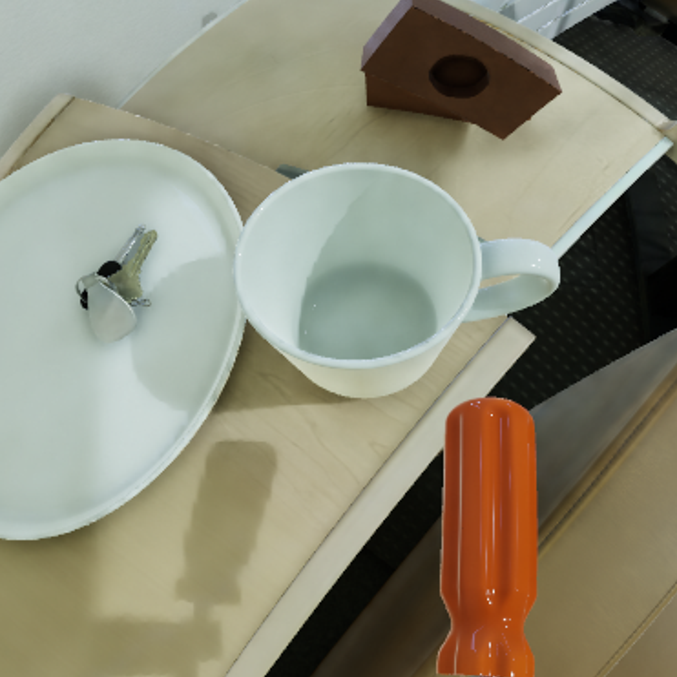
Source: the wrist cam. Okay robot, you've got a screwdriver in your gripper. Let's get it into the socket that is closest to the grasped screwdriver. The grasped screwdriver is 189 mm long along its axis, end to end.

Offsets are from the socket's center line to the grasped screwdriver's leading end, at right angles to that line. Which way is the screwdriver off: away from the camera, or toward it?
toward
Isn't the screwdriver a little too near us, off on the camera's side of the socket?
Yes
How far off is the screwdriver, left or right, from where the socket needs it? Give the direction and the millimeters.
2.5 mm right
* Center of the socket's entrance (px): (459, 77)
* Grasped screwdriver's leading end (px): (489, 412)
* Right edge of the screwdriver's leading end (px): (528, 413)
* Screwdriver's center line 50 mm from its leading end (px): (489, 560)
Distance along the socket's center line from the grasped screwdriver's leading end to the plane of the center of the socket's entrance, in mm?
Can't tell exactly from this far: probably 230 to 268 mm. A closer look would help.
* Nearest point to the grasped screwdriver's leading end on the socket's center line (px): (482, 424)
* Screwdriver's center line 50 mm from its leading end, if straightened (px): (490, 560)
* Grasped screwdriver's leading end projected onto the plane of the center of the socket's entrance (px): (462, 64)
